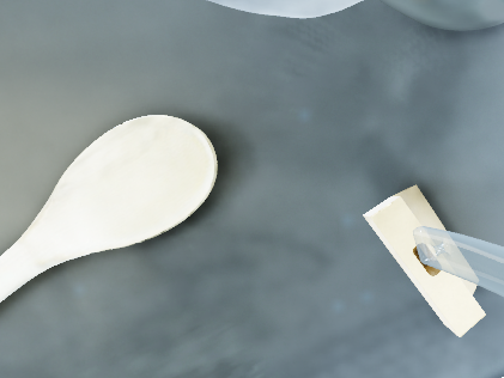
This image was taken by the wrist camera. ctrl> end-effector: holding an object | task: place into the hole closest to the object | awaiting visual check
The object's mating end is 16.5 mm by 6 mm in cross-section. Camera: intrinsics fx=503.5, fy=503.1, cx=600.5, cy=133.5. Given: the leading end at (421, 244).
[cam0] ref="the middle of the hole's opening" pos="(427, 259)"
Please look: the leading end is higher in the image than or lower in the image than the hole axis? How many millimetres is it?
8.8 mm higher

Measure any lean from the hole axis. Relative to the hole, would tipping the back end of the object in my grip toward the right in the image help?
No

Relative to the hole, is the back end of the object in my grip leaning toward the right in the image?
Yes

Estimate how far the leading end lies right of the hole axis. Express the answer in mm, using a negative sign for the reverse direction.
-7.0

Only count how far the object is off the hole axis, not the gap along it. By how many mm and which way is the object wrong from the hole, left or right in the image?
7.0 mm left

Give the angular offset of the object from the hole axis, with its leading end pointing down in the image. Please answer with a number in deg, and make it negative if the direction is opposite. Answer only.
-1

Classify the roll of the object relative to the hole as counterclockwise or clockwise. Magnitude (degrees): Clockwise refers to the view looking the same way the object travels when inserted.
18 degrees clockwise

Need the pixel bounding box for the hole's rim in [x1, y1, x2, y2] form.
[413, 243, 441, 275]

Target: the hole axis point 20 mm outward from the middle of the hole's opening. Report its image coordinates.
(437, 264)

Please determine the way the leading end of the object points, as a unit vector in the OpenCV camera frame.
[-0.62, 0.08, 0.78]

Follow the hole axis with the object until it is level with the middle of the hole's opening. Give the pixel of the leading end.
(412, 241)
